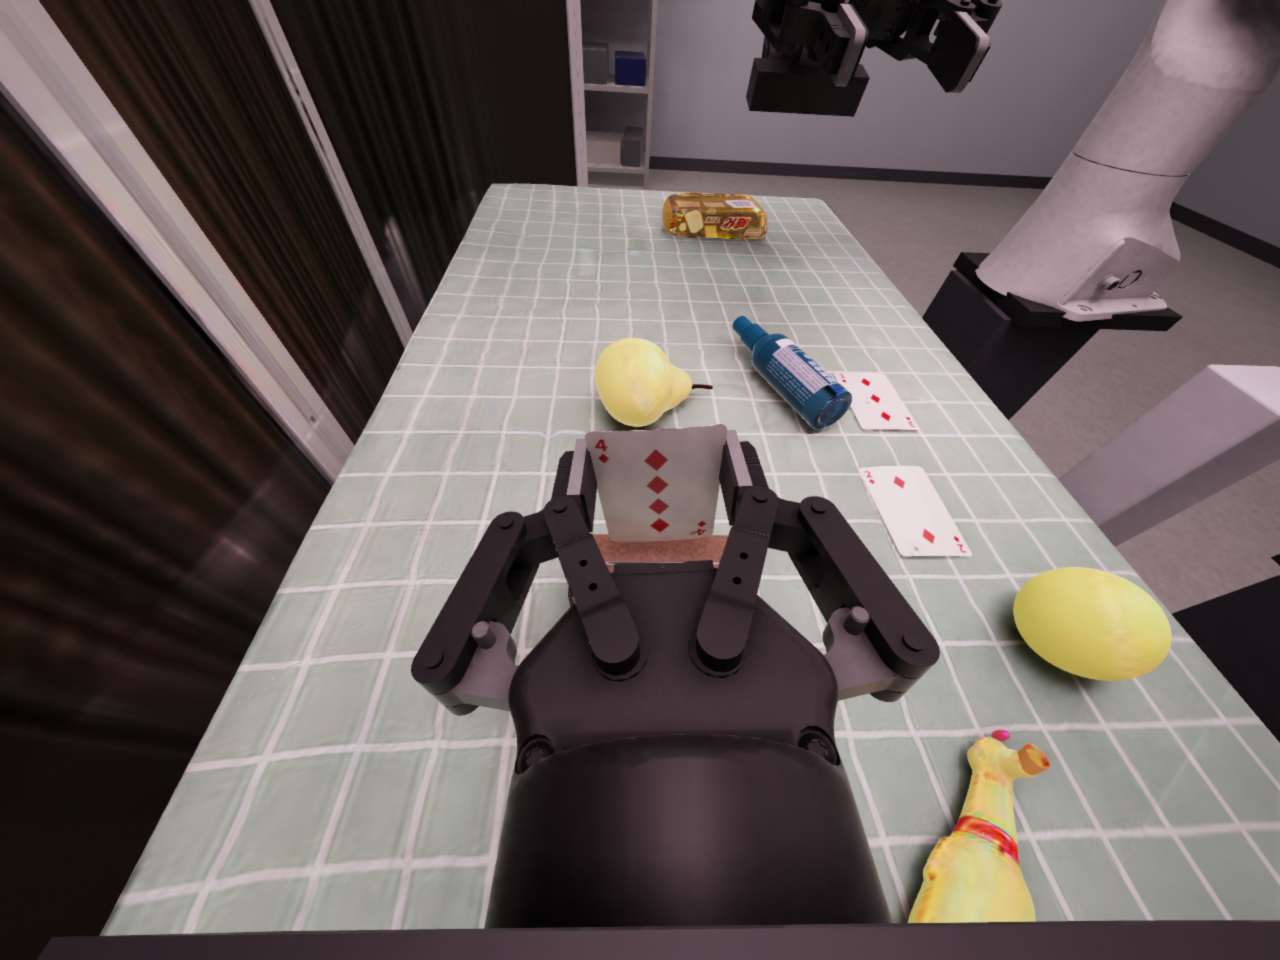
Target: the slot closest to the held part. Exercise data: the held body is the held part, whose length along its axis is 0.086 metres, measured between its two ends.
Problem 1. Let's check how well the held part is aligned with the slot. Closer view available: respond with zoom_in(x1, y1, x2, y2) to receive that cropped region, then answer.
zoom_in(530, 390, 730, 590)
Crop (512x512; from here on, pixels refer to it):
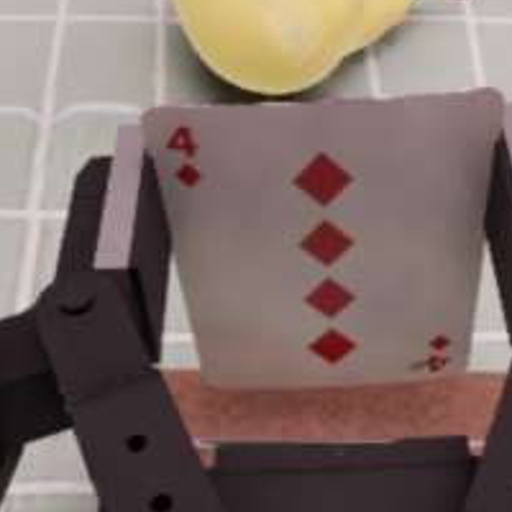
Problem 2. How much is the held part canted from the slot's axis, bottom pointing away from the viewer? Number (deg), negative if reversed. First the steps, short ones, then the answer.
Bottom at [336, 383]
50 mm back along its center line: [328, 243]
If it were straight, that would be at [360, 239]
The difference has a component of 7.9 px toward the viewer
At about 4.36 px/mm, that's 7.9 / 4.36 = 1.8 mm
Its upper end leans asin(1.8 / 50) = 2° that way, so its bottom points away from the viewer
=> 2
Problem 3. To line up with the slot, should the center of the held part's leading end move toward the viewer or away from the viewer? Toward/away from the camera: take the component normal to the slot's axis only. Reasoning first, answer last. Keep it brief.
Bottom at [336, 383], slot at [330, 447]
Gap along the axis ≈ 15.6 mm
Pushed straight in, it lands at [330, 418]
Its miss has a component of 28.4 px away from the viewer
Scale that way ≈ 3.96 px/mm
Offset = 28.4 / 3.96 = 7.2 mm
=> toward
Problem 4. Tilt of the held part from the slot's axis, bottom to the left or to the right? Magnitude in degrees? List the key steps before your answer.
Bottom at [336, 383]
50 mm back along its center line: [328, 243]
If it were straight, that would be at [360, 239]
The difference has a component of 31.0 px to the left
At about 5.6 px/mm, that's 31.0 / 5.6 = 5.5 mm
Its upper end leans asin(5.5 / 50) = 6° that way, so its bottom points to the right
=> right, 6 deg
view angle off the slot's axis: 28 deg
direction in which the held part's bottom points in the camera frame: [0.07, 0.61, 0.79]
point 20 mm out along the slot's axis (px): [338, 403]
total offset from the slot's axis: 7.3 mm
